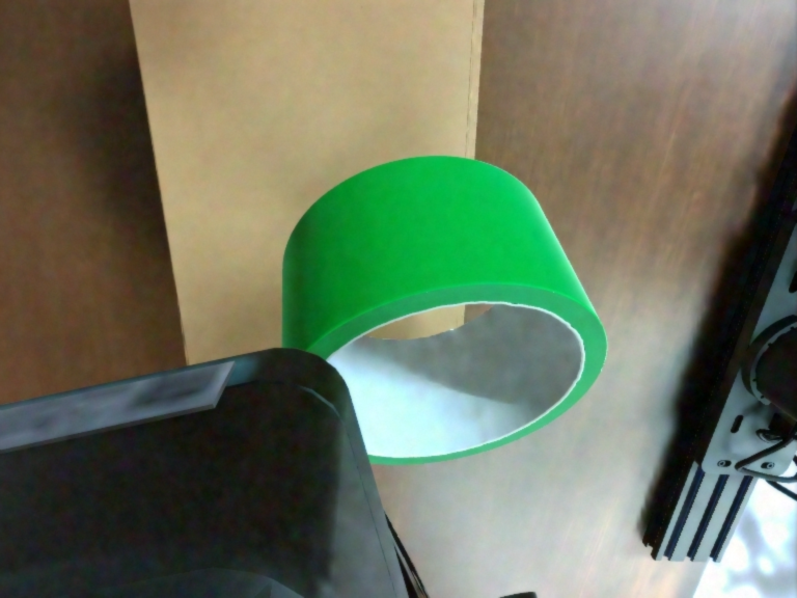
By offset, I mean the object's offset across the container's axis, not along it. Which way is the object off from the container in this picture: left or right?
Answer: right
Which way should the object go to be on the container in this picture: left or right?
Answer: left
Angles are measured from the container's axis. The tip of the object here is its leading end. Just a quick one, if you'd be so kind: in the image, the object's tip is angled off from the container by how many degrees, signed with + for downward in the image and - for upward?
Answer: -27°
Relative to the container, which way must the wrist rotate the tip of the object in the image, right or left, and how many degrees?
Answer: Right, 5 degrees
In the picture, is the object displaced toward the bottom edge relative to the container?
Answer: Yes
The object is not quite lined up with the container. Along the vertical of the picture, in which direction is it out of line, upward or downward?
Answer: Downward
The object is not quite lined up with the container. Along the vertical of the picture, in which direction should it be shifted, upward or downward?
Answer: Upward
